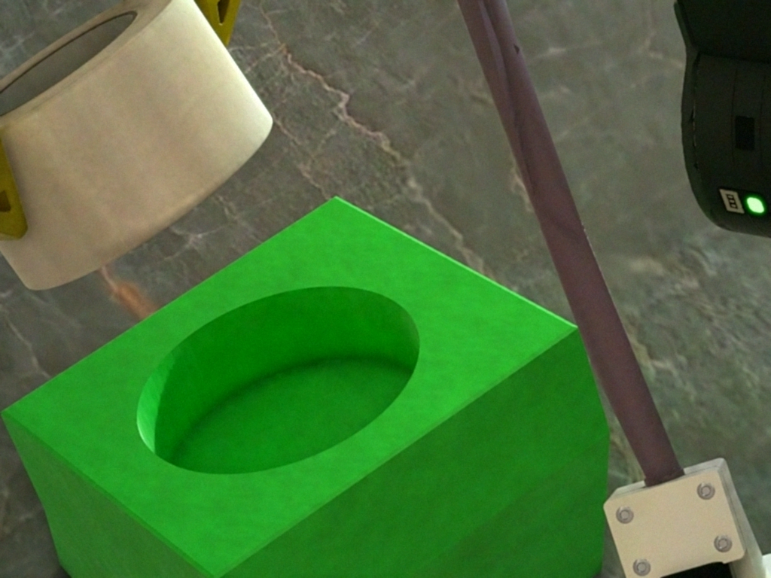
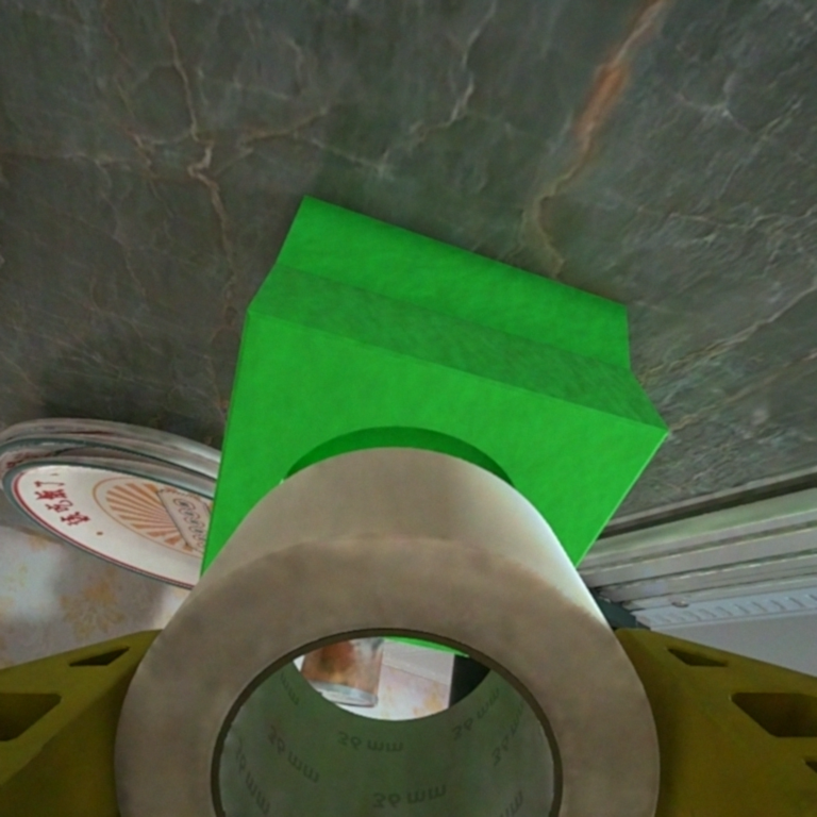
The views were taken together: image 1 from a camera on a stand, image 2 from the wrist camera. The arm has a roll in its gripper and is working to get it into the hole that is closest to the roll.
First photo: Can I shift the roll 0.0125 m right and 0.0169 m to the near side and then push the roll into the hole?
No. Tilt the roll's tail end 13° right and 17° to the near side, pivoting on its leading end. Then make that move, and push it straight in.
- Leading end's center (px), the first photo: (148, 201)
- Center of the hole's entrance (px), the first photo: (277, 376)
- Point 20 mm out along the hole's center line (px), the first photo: (250, 307)
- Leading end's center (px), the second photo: (394, 621)
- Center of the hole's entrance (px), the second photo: (397, 529)
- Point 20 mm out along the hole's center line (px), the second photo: (395, 589)
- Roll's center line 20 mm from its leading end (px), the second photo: (391, 696)
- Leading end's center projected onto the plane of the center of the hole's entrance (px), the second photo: (400, 467)
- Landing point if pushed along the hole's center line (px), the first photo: (211, 358)
